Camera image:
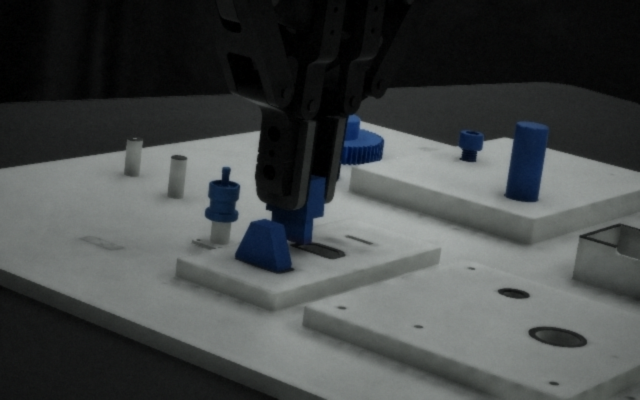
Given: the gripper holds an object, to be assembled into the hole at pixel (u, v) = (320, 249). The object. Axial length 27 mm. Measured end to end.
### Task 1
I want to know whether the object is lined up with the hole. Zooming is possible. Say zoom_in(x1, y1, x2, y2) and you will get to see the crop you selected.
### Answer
zoom_in(180, 130, 360, 310)
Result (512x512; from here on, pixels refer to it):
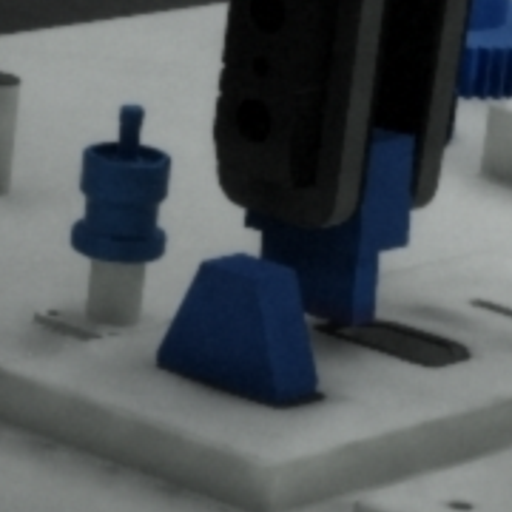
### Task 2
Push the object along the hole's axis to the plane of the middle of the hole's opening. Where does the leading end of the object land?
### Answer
[317, 331]
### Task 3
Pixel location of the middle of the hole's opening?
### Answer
[398, 340]
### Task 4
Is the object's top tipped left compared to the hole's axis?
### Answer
yes
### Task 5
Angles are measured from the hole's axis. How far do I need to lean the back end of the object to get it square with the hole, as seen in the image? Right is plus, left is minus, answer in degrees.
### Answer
2°
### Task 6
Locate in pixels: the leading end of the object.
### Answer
[320, 311]
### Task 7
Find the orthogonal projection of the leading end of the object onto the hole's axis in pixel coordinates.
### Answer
[401, 320]
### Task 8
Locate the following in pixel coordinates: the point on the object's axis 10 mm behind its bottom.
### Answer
[325, 244]
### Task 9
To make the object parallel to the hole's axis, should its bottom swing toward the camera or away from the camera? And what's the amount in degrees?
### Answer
3° away
